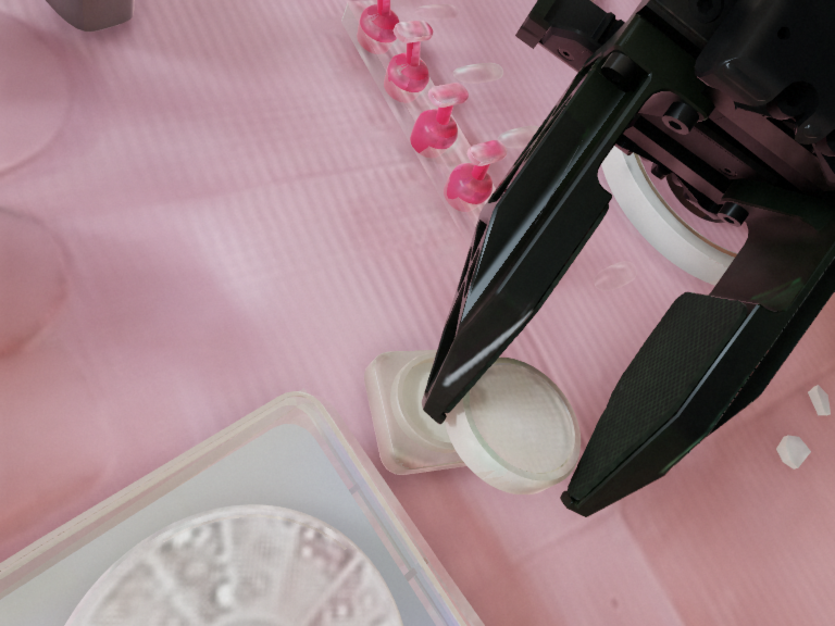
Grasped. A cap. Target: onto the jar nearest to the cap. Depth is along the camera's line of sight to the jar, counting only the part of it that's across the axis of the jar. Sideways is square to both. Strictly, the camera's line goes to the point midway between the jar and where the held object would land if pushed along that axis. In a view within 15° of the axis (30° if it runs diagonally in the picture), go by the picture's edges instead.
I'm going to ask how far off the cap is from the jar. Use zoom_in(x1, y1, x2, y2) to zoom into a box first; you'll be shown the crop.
zoom_in(310, 260, 630, 580)
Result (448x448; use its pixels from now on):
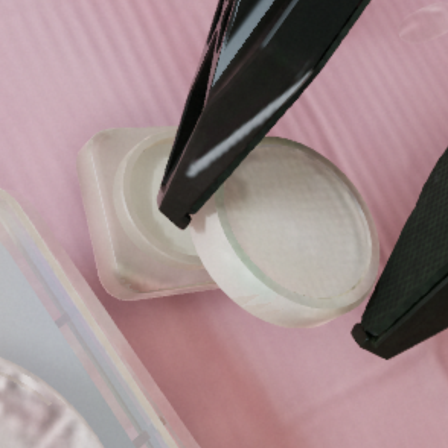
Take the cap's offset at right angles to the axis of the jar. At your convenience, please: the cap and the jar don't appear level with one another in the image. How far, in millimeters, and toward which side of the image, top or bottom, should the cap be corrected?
Toward the top, 13 mm
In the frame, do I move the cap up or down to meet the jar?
up
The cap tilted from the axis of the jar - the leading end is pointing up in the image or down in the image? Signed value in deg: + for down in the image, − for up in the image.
4
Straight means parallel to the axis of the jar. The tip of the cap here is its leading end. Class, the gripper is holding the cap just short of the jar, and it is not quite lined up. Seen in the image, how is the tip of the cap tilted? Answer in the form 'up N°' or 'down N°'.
down 4°
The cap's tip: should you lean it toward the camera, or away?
away
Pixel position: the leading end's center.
(275, 235)
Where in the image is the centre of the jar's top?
(190, 195)
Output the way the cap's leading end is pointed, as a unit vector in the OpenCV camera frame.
[-0.45, 0.54, 0.71]
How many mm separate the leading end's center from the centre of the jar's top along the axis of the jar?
18 mm
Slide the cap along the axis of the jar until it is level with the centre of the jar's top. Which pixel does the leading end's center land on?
(223, 263)
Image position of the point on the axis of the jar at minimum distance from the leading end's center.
(237, 160)
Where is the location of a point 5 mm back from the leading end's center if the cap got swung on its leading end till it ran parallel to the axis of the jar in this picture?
(291, 226)
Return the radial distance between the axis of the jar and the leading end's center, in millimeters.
13 mm
